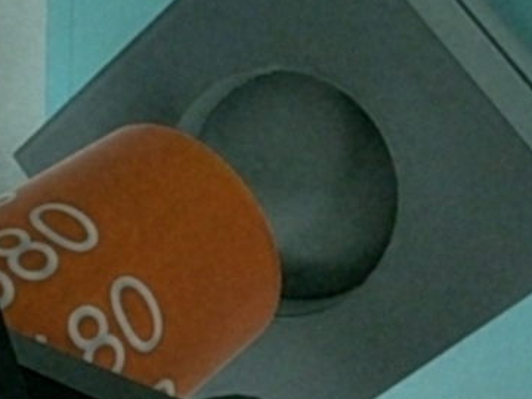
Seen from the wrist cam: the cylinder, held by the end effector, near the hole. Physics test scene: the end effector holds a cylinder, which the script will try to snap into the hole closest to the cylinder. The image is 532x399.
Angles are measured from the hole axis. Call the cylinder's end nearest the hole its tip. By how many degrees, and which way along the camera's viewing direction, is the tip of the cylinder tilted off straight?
24° toward the camera
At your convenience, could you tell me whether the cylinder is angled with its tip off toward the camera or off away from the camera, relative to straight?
Toward
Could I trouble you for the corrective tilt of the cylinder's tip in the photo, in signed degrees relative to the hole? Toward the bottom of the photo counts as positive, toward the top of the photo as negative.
+12°
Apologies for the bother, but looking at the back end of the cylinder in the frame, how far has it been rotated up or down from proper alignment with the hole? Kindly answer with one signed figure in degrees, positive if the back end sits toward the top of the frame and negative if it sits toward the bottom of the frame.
-12°
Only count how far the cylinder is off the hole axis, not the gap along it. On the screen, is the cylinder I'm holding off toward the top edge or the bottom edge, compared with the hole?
bottom
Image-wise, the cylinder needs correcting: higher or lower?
Higher
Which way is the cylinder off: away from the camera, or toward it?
away
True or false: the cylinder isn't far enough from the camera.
False
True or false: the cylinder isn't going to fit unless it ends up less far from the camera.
True
